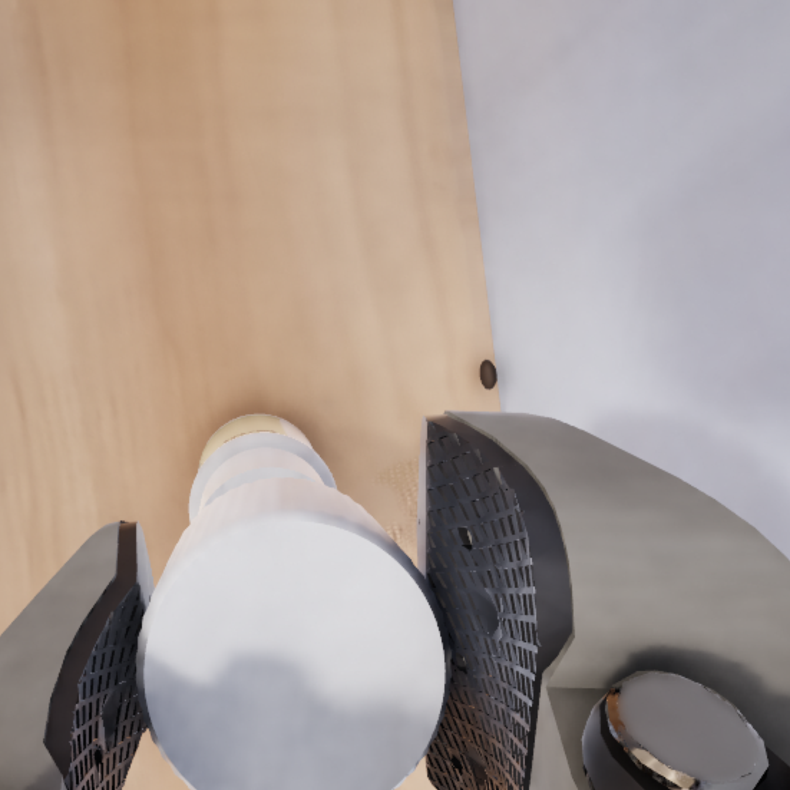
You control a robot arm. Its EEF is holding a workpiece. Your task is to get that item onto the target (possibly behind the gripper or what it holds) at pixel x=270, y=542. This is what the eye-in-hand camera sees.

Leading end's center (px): (283, 596)
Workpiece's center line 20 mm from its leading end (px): (292, 656)
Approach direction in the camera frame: [-0.04, -0.05, 1.00]
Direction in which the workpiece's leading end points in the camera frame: [-0.01, 0.02, 1.00]
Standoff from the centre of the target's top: 32.8 mm
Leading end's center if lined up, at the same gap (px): (283, 615)
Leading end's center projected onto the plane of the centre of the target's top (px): (271, 529)
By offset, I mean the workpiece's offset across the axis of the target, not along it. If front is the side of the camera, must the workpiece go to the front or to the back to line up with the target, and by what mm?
To the back, 2.9 mm.
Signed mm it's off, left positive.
-0.6 mm
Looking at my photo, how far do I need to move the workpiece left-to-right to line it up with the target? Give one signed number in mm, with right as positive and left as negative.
-0.6 mm
